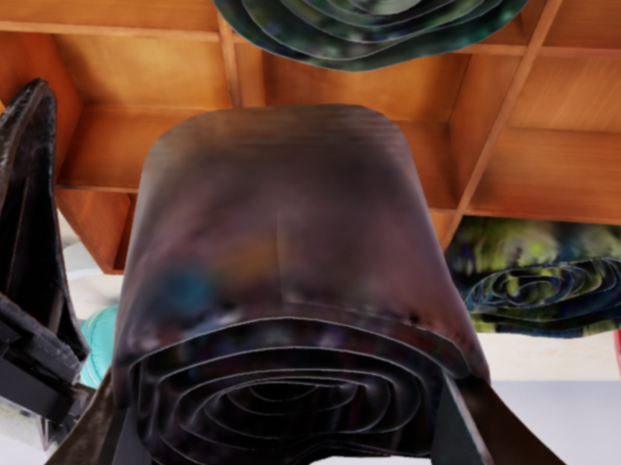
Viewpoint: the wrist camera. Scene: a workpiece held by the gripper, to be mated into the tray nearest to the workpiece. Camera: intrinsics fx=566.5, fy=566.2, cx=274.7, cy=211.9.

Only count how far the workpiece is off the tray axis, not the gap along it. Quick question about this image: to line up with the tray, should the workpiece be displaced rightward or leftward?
It should be displaced rightward.

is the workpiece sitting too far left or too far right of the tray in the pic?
too far left

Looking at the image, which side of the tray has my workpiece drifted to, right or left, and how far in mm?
Left, 26.0 mm

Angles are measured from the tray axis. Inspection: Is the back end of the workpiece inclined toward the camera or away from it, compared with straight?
The back end is inclined 12° toward the camera.

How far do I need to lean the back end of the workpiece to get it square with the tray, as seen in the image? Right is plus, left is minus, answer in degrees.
-8°
